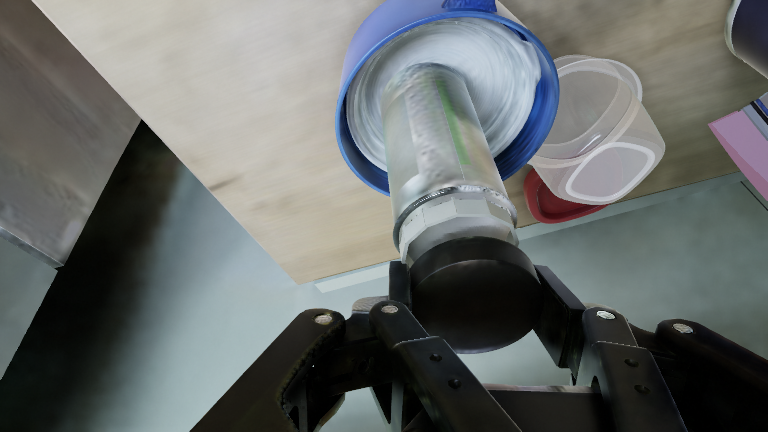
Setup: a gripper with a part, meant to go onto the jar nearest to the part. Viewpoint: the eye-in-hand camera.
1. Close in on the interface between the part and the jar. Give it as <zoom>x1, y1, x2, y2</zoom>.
<zoom>390, 120, 590, 320</zoom>
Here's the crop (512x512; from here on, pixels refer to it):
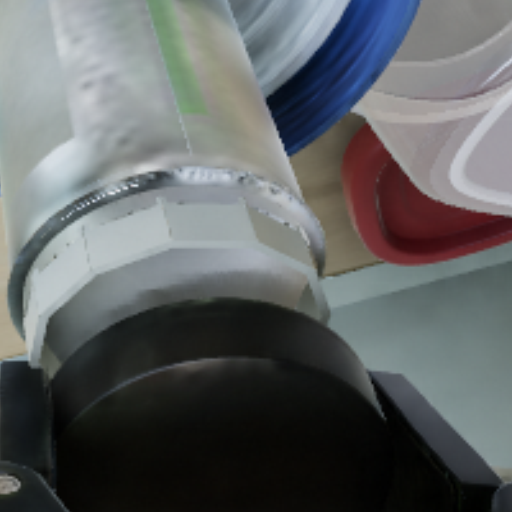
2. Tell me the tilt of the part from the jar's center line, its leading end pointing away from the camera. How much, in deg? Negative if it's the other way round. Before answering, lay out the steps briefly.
If it were straight, the part would be seen about 60° from end-on
It's seen about 46° from end-on
Its rear end leans 60 - 46 = 14° towards the camera, so its leading end points away from the camera
Answer: 14
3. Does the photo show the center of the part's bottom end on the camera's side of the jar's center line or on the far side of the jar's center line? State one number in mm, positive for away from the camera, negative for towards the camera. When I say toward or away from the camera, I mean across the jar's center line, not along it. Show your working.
Leading end at (202, 428), jar at (177, 339)
Gap along the axis ≈ 8.0 mm
Pushed straight on, it lands at (191, 384)
Its miss has a component of 46.3 px away from the camera
Scale that way ≈ 3.75 px/mm
Offset = 46.3 / 3.75 = 12.3 mm
Answer: 12.3
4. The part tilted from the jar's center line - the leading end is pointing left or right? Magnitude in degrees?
1 deg right
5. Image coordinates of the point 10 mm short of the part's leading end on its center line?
(213, 479)
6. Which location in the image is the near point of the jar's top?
(154, 245)
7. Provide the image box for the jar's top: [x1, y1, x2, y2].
[29, 240, 327, 421]
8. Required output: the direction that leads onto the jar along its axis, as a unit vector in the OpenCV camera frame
[-0.08, -0.74, 0.67]
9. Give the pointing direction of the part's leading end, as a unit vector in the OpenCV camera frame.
[0.01, -0.58, 0.82]
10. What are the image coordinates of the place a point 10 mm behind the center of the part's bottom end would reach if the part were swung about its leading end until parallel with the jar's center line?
(217, 488)
